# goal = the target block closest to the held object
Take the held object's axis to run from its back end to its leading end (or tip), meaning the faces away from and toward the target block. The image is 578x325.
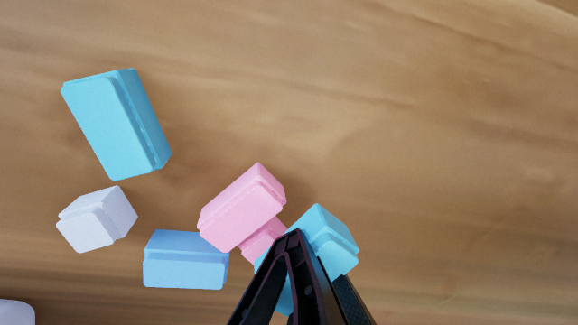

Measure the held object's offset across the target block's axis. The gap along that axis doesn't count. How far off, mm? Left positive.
-25 mm
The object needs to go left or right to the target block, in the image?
Left
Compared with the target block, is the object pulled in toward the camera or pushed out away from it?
Pushed out
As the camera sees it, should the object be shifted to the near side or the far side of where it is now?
the near side
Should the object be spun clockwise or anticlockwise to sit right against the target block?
clockwise
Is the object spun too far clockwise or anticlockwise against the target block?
anticlockwise
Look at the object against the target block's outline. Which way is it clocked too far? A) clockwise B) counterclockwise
B
